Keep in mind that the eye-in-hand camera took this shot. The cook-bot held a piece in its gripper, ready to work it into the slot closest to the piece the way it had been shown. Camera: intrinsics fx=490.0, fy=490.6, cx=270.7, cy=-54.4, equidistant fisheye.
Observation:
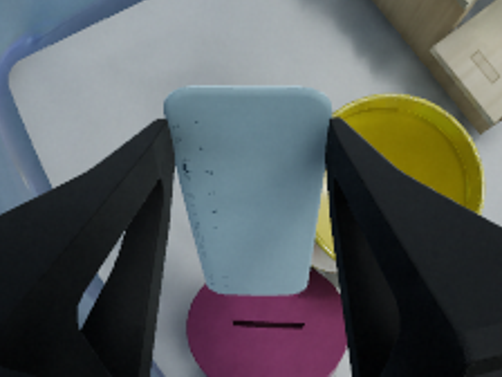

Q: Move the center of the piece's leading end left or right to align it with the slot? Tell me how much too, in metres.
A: right, 0.003 m
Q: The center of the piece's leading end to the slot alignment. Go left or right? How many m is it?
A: right, 0.003 m
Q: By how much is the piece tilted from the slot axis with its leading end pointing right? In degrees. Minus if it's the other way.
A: -1
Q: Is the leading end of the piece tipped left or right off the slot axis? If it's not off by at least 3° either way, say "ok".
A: ok
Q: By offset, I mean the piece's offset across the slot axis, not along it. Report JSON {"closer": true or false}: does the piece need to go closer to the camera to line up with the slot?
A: {"closer": false}
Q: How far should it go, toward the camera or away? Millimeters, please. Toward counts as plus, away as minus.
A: -13 mm
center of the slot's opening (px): (267, 325)
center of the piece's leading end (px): (257, 294)
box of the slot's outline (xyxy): [231, 319, 304, 329]
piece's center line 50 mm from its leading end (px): (253, 240)
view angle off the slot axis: 17°
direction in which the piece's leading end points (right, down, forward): [0.00, 0.88, 0.48]
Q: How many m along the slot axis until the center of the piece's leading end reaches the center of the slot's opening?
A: Hard to tell from this far: probably 0.076 to 0.107 m. A closer look would settle it.
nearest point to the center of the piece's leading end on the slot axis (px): (262, 265)
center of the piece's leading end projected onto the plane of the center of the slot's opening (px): (264, 347)
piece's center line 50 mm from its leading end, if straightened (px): (250, 240)
